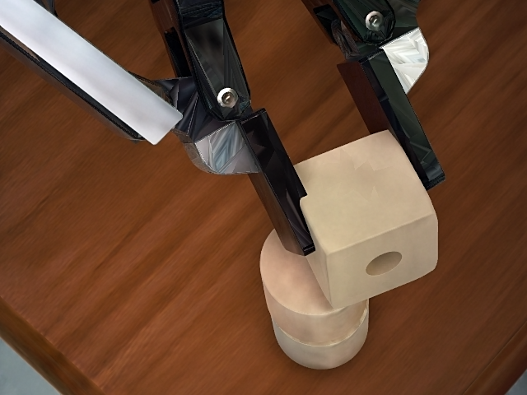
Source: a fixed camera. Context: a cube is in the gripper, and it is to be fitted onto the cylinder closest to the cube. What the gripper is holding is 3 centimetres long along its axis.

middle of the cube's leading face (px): (364, 250)
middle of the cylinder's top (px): (313, 262)
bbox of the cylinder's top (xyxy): [259, 211, 368, 314]
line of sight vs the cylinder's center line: 17 deg
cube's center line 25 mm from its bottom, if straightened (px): (366, 220)
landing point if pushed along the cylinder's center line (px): (363, 257)
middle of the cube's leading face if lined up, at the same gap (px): (313, 255)
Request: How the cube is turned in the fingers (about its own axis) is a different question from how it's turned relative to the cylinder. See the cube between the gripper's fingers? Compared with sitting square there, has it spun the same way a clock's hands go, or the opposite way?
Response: It has spun the same way as a clock's hands, by 8°.
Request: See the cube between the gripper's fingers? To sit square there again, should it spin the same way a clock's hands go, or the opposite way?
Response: It should spin the opposite way to a clock's hands, by 8°.
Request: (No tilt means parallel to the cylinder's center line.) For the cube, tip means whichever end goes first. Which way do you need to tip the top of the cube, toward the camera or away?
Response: toward
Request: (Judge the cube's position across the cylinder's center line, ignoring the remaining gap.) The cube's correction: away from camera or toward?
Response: Toward the camera.
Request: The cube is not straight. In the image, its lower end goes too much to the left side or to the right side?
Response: right
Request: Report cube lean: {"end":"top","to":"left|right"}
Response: {"end":"top","to":"left"}
